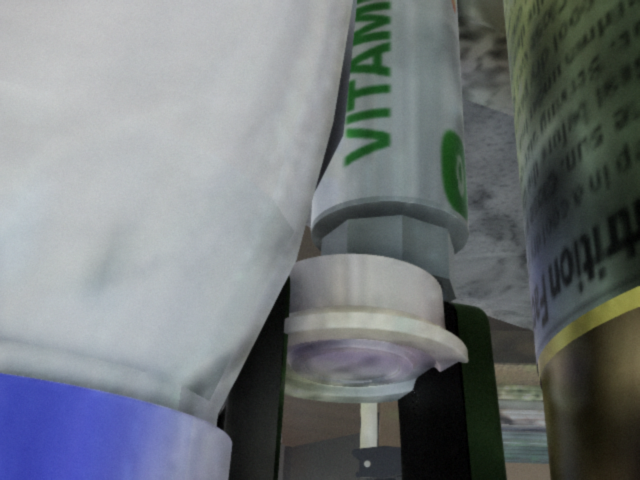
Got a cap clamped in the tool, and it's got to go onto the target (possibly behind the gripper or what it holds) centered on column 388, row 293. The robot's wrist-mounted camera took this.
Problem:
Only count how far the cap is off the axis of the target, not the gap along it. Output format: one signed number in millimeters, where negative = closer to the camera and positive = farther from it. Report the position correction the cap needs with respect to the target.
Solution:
7
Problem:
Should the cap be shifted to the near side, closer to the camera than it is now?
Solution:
No
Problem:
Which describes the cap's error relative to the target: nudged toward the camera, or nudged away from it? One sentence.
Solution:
It's nudged toward the camera.
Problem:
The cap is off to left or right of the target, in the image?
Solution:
Left
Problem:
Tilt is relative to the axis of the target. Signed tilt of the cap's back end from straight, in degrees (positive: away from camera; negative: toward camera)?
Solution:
-4.5°
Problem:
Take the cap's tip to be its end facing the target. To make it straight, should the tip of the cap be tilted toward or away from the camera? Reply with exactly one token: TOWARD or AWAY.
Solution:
TOWARD
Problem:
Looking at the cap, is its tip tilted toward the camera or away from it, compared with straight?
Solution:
away
